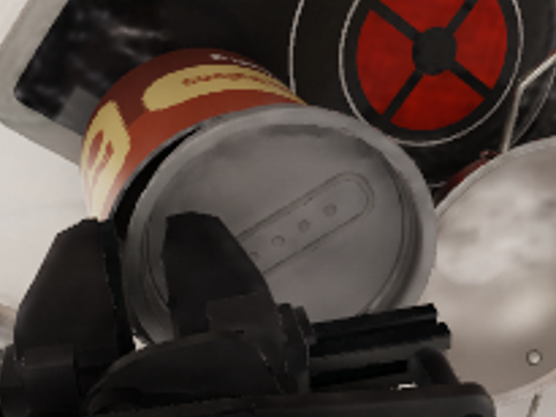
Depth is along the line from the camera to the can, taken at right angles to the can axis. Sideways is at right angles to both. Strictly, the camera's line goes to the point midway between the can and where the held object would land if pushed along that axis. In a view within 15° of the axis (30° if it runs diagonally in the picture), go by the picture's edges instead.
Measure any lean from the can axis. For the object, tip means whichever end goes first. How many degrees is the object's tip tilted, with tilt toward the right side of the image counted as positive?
6°

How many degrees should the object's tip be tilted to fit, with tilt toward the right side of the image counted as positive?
-6°

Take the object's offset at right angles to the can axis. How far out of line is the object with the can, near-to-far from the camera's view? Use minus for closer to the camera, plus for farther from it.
-2 mm

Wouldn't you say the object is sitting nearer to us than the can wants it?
Yes

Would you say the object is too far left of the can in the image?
No

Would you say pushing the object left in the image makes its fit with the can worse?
No

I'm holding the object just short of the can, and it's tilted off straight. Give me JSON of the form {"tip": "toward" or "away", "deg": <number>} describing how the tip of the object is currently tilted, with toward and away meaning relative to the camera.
{"tip": "away", "deg": 4}

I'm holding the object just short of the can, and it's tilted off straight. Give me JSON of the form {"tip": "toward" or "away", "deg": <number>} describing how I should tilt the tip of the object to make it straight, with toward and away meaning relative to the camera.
{"tip": "toward", "deg": 4}

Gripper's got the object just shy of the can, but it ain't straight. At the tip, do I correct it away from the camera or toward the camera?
Toward
